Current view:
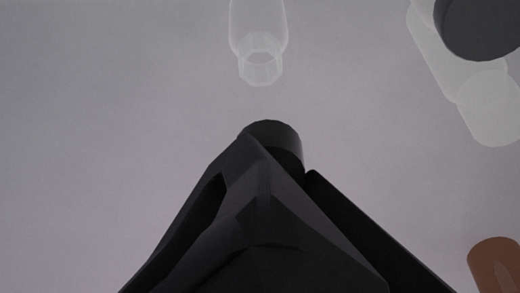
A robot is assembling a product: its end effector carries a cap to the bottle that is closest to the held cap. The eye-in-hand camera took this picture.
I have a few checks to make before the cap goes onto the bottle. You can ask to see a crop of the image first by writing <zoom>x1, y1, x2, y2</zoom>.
<zoom>170, 0, 400, 230</zoom>
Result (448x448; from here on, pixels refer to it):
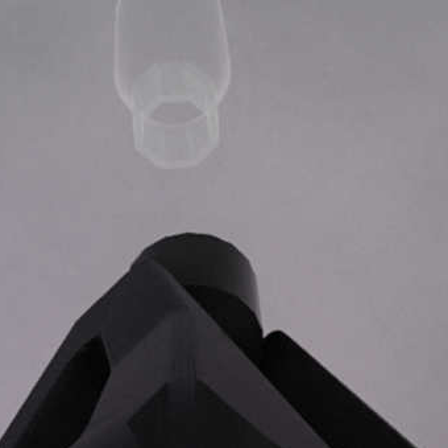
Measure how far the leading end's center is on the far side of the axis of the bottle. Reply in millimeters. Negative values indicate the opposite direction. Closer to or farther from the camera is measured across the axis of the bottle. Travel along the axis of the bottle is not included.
8
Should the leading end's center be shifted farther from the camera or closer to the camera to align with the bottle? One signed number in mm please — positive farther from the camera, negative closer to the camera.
-8
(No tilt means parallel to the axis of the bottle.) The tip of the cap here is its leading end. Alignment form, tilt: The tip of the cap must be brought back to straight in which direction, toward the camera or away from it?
The tip must be brought back 6° toward the camera.
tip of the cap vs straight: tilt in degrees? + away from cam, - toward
+6°
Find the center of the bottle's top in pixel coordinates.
(176, 132)
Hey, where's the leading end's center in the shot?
(191, 289)
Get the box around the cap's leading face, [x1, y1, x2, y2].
[125, 232, 256, 343]
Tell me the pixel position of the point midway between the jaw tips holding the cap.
(185, 331)
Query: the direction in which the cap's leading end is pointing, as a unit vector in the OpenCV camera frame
[-0.01, -0.54, 0.84]
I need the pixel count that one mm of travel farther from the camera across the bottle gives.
5.6
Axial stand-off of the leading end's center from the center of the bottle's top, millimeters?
29 mm
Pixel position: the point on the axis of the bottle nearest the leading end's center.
(183, 242)
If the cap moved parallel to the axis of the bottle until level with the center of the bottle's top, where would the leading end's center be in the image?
(183, 176)
